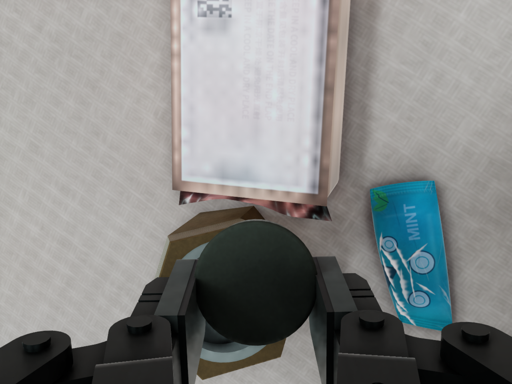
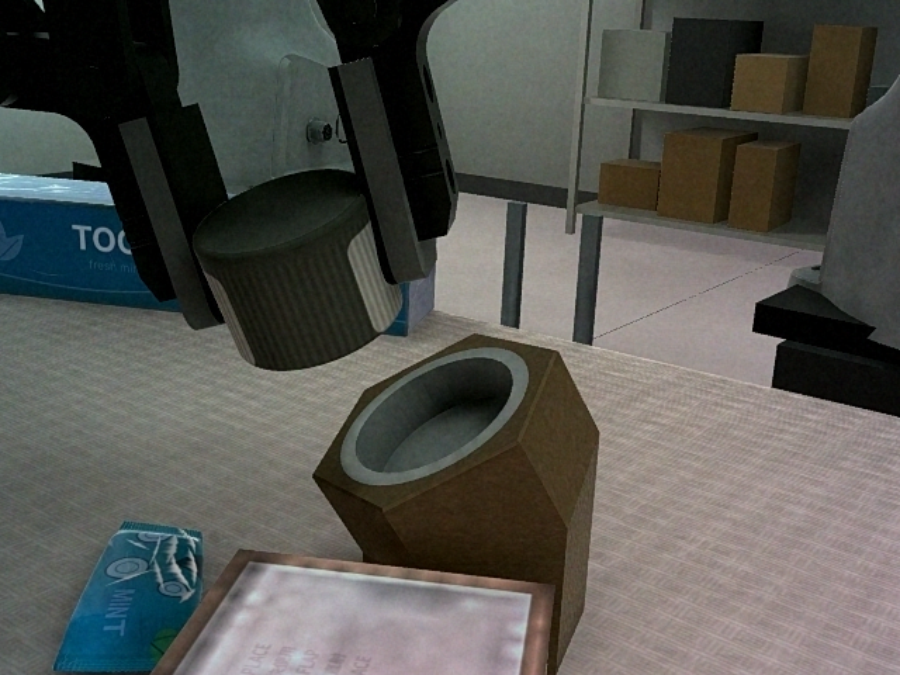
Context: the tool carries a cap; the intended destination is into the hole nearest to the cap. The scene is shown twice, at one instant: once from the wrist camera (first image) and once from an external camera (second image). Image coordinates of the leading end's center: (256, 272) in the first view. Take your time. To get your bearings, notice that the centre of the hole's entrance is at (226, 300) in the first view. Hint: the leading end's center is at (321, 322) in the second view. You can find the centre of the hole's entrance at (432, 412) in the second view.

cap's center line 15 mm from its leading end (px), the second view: (293, 249)

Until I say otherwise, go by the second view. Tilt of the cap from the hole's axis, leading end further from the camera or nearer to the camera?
further

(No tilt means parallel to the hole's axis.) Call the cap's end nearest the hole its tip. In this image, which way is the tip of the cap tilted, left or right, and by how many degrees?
Left, 10 degrees

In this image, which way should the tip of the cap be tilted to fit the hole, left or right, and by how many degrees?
Right, 10 degrees
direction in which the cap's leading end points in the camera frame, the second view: [0.26, 0.82, 0.51]
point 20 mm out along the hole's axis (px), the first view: (235, 313)
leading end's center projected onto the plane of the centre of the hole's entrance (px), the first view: (238, 258)
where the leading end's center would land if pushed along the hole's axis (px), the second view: (408, 462)
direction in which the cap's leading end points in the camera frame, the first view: [0.01, 0.03, 1.00]
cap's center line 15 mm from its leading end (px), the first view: (256, 279)

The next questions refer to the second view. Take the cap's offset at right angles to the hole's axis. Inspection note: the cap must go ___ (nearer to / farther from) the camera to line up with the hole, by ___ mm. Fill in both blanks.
Farther from, 12.0 mm
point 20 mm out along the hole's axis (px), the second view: (386, 334)
